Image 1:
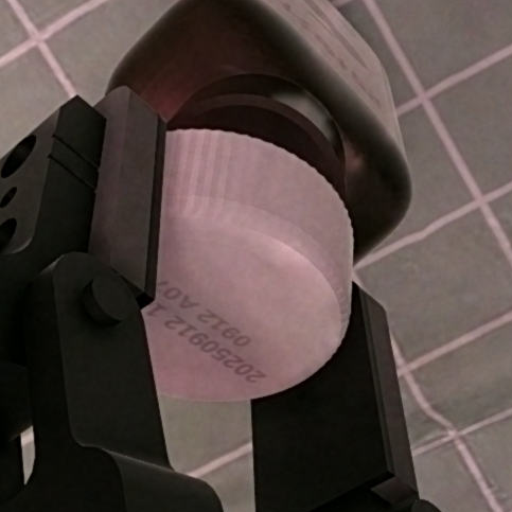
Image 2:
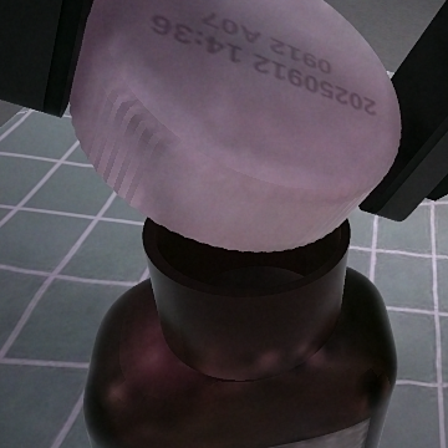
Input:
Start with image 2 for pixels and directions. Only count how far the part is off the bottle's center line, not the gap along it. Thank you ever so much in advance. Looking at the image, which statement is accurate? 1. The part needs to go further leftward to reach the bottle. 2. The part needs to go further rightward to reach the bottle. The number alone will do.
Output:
2

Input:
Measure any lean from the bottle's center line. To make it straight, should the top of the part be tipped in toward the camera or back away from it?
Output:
It should be tipped 20 degrees back away from the camera.

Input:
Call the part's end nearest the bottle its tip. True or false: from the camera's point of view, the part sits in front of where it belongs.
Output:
True

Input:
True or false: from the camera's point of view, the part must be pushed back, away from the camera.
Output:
True

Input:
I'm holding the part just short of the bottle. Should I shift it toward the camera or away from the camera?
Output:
I should shift it away from the camera.

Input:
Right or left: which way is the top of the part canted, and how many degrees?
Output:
Right, 19 degrees

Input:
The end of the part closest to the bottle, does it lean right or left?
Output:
It leans left.

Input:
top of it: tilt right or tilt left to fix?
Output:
left
